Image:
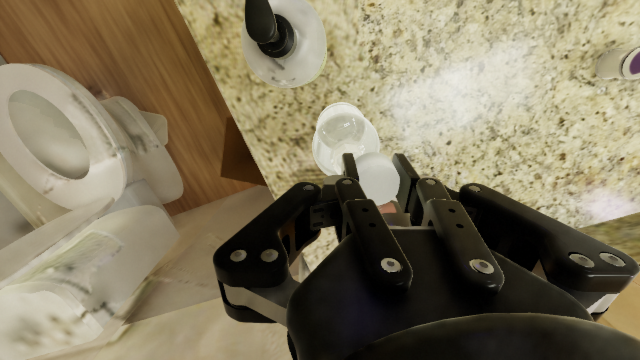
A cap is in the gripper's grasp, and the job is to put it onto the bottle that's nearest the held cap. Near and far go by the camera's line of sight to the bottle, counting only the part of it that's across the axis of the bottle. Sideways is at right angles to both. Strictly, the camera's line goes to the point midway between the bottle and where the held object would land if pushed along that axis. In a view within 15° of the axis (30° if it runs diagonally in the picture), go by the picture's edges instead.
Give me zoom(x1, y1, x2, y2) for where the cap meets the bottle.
zoom(310, 120, 420, 230)
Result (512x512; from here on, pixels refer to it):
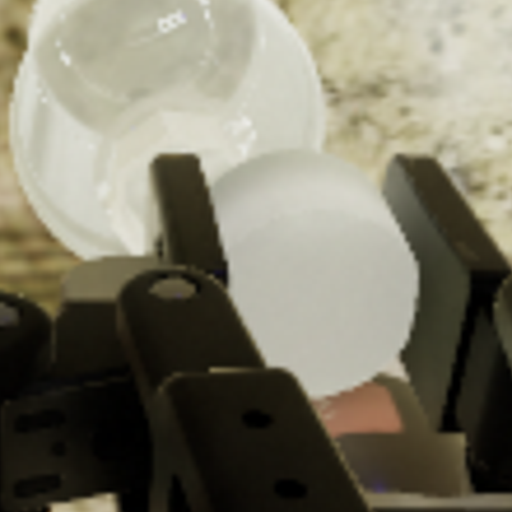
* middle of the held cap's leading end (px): (286,244)
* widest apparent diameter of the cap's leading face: 211 px
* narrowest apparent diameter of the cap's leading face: 180 px
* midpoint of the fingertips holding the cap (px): (283,217)
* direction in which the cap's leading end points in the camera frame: [0.00, -0.48, 0.88]
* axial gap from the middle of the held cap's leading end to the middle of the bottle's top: 19 mm
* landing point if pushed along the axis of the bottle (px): (267,202)
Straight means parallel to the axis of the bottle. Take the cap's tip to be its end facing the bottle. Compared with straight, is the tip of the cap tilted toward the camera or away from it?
The tip is tilted 6.9° toward the camera.
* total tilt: 6.9 deg
